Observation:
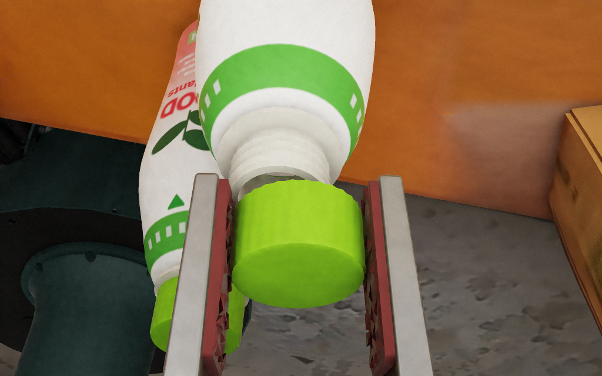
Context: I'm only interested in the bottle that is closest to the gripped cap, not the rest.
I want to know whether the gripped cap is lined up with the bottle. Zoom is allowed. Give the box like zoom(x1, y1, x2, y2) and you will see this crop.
zoom(190, 130, 410, 350)
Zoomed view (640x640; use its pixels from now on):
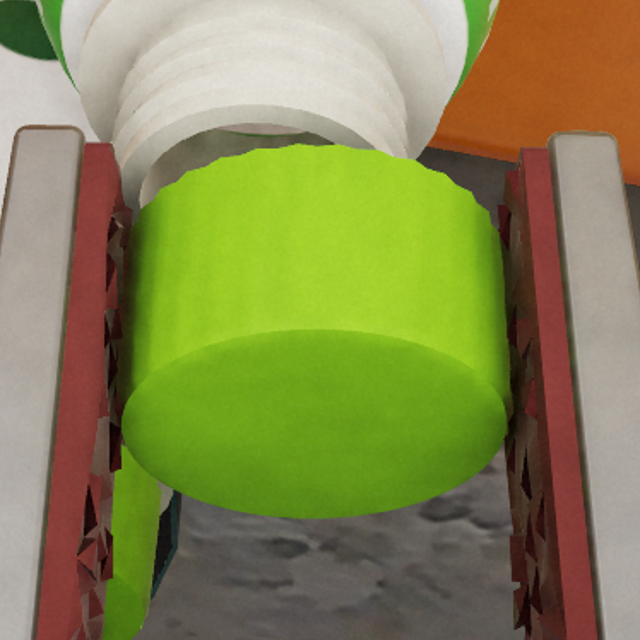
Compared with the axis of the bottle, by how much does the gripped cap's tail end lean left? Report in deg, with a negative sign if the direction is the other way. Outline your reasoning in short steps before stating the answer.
Leading end at (313, 263)
10 mm back along its center line: (314, 366)
If it were straight, that would be at (313, 359)
The difference has a component of 1.3 px right
At about 12.6 px/mm, that's 1.3 / 12.6 = 0.1 mm
Its tail end leans asin(0.1 / 10) = 1° that way, so its leading end points left
Final answer: -1
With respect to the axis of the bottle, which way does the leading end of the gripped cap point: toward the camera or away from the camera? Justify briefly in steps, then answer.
Leading end at (313, 263)
10 mm back along its center line: (314, 366)
If it were straight, that would be at (313, 359)
The difference has a component of 7.2 px away from the camera
At about 7.62 px/mm, that's 7.2 / 7.62 = 0.9 mm
Its tail end leans asin(0.9 / 10) = 5° that way, so its leading end points toward the camera
Final answer: toward
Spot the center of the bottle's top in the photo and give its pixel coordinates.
(258, 207)
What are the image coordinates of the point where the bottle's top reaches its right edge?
(402, 210)
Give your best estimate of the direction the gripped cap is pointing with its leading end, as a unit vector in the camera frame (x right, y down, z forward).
[-0.01, -0.78, 0.63]
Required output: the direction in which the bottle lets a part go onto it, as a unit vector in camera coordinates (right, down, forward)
[0.00, -0.72, 0.70]
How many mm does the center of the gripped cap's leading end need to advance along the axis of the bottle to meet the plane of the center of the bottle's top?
6.5 mm
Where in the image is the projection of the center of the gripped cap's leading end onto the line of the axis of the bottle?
(256, 264)
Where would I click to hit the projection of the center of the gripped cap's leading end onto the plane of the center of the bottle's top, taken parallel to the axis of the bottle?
(313, 207)
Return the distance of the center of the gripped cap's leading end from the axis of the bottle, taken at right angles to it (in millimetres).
4.8
